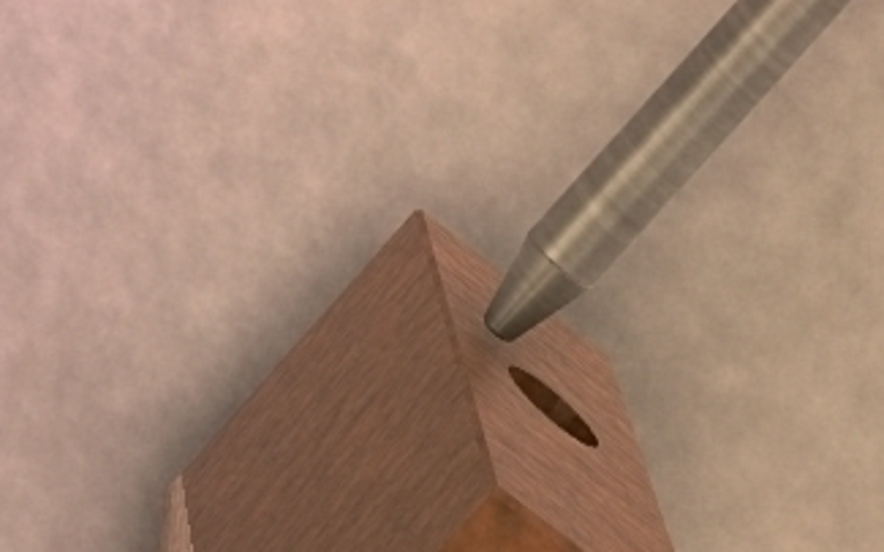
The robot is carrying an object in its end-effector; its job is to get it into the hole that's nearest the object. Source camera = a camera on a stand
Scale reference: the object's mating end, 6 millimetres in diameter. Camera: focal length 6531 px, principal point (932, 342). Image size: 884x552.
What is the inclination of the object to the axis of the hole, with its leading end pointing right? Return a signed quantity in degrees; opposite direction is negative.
-0.3

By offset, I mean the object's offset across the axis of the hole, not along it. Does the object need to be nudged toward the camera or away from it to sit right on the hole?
Toward it

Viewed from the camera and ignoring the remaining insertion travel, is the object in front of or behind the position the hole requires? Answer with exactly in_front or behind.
behind
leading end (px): (495, 331)
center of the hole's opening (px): (553, 406)
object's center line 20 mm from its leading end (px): (681, 125)
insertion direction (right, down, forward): [-0.66, 0.73, 0.15]
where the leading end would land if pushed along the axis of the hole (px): (487, 340)
